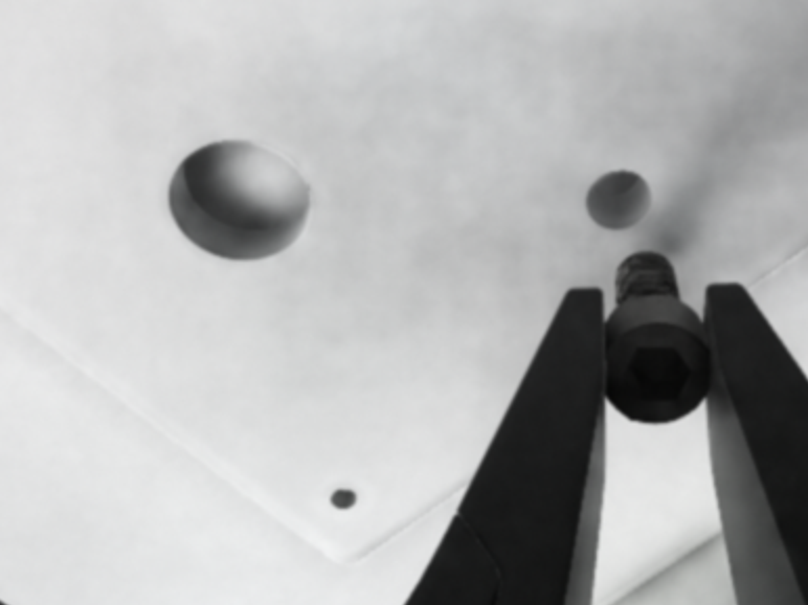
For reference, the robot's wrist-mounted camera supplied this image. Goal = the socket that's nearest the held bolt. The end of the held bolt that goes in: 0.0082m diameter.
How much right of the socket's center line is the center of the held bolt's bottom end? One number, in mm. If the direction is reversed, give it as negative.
+0.3
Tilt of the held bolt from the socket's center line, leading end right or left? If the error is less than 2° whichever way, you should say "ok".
right
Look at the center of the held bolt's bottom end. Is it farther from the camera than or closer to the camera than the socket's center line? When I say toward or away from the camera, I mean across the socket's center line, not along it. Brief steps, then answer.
Leading end at (644, 277), socket at (619, 200)
Gap along the axis ≈ 5.6 mm
Pushed straight in, it lands at (638, 257)
Its miss has a component of 59.5 px farther from the camera
Scale that way ≈ 6.25 px/mm
Offset = 59.5 / 6.25 = 9.5 mm
Final answer: farther
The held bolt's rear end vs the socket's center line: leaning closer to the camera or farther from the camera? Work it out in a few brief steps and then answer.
Leading end at (644, 277)
20 mm back along its center line: (653, 342)
If it were straight, that would be at (670, 364)
The difference has a component of 24.6 px closer to the camera
At about 6.84 px/mm, that's 24.6 / 6.84 = 3.6 mm
Its rear end leans asin(3.6 / 20) = 10° that way, so its leading end points farther from the camera
Final answer: closer
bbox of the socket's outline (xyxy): [587, 171, 651, 229]
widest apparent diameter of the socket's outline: 65 px
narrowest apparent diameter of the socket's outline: 57 px
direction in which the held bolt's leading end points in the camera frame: [-0.06, -0.27, 0.96]
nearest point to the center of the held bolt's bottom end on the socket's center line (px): (625, 220)
